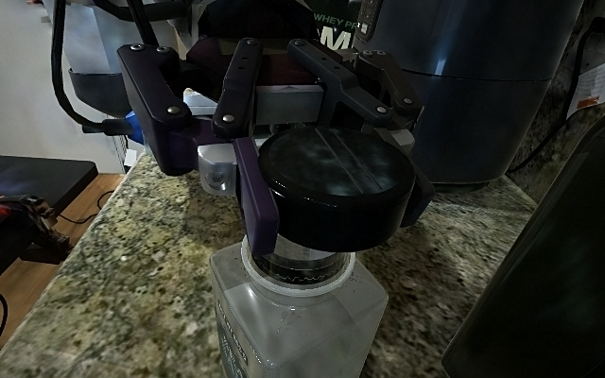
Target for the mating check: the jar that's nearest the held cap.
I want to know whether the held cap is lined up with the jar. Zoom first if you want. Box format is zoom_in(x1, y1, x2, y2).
zoom_in(100, 38, 440, 378)
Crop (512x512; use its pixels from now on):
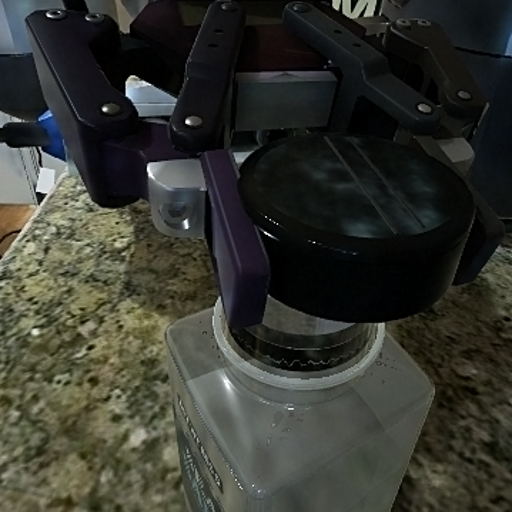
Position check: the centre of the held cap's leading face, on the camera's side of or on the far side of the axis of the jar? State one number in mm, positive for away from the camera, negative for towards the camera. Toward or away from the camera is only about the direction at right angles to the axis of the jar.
-13.6
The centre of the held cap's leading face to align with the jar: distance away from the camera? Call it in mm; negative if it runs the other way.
13.6
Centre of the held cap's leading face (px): [344, 245]
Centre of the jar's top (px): [303, 278]
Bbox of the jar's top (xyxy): [223, 232, 382, 339]
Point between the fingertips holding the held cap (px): [381, 288]
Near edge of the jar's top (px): [293, 338]
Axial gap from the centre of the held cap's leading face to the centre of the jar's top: 24.5 mm
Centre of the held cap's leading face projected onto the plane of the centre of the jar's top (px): [333, 314]
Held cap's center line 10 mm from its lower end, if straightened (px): [350, 212]
